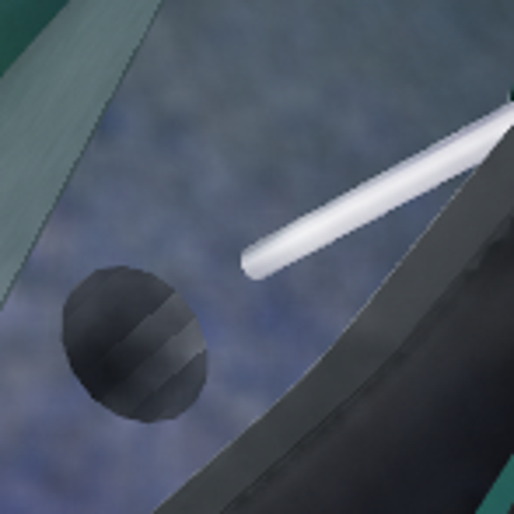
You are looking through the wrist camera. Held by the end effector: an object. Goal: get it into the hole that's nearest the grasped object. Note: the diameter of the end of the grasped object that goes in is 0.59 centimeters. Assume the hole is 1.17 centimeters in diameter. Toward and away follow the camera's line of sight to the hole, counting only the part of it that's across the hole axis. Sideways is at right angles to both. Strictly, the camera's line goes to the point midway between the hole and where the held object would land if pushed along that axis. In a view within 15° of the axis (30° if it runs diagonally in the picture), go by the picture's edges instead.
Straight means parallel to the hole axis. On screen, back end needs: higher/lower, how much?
Higher, 8°

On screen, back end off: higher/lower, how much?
Lower, 8°

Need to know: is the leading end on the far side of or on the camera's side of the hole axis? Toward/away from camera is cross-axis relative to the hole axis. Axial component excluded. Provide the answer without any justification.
Far side

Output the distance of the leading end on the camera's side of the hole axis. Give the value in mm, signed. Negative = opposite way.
-4.3

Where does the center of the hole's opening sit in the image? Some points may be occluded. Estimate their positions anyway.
x=135, y=343

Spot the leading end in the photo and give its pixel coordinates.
x=251, y=264

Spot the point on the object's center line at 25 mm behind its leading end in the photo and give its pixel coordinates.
x=475, y=141

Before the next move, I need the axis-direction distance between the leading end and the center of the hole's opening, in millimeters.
9.8 mm

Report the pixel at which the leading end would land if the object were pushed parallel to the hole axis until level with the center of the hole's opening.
x=182, y=324

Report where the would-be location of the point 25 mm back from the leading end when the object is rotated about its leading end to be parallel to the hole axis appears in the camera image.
x=451, y=91

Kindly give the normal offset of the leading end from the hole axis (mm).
4.5 mm
